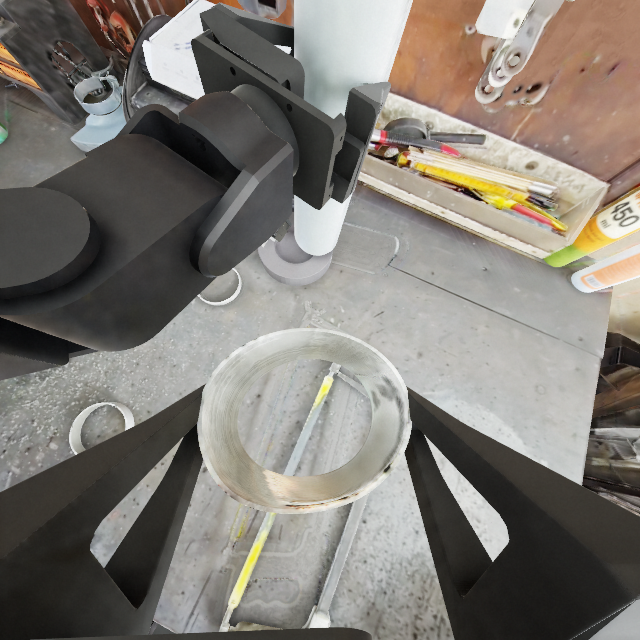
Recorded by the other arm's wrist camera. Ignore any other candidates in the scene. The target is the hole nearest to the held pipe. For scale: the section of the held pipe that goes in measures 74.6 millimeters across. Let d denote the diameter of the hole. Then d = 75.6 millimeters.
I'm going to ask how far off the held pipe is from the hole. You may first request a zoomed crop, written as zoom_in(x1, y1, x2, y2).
zoom_in(150, 40, 490, 380)
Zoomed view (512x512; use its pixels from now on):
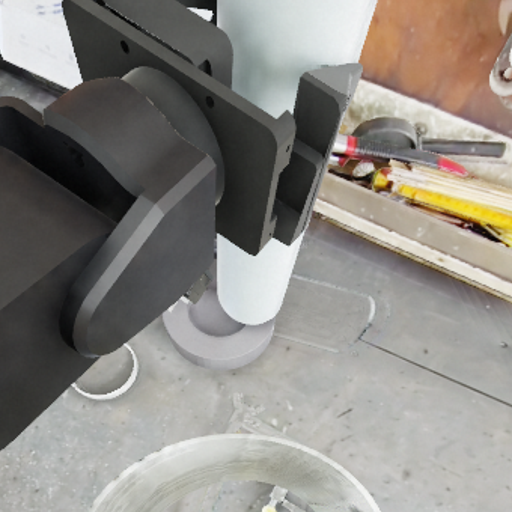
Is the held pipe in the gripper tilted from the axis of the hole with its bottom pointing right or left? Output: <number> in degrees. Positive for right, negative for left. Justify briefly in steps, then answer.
Bottom at (250, 294)
50 mm back along its center line: (254, 266)
If it were straight, that would be at (252, 264)
The difference has a component of 2.0 px right
At about 1.0 px/mm, that's 2.0 / 1.0 = 2.0 mm
Its rear end leans asin(2.0 / 50) = 2° that way, so its bottom points left
So: -2
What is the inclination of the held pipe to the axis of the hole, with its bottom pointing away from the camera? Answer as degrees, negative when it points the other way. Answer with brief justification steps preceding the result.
If it were straight, the held pipe would be seen about 34° from end-on
It's seen about 32° from end-on
Its rear end leans 34 - 32 = 2° towards the camera, so its bottom points away from the camera
So: 2
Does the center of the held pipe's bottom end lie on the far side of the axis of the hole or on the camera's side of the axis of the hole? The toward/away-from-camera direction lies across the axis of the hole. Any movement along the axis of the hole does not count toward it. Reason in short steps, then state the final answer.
Bottom at (250, 294), hole at (219, 306)
Gap along the axis ≈ 8.5 mm
Pushed straight in, it lands at (250, 298)
Its miss has a component of 8.8 px away from the camera
Scale that way ≈ 0.77 px/mm
Offset = 8.8 / 0.77 = 11.4 mm
So: Far side
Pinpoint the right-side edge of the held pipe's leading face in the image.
(283, 296)
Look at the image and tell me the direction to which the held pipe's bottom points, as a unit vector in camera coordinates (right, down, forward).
[-0.10, 0.22, 0.97]
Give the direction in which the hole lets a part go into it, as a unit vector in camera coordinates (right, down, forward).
[-0.06, 0.26, 0.96]
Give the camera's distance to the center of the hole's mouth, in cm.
44.8 cm
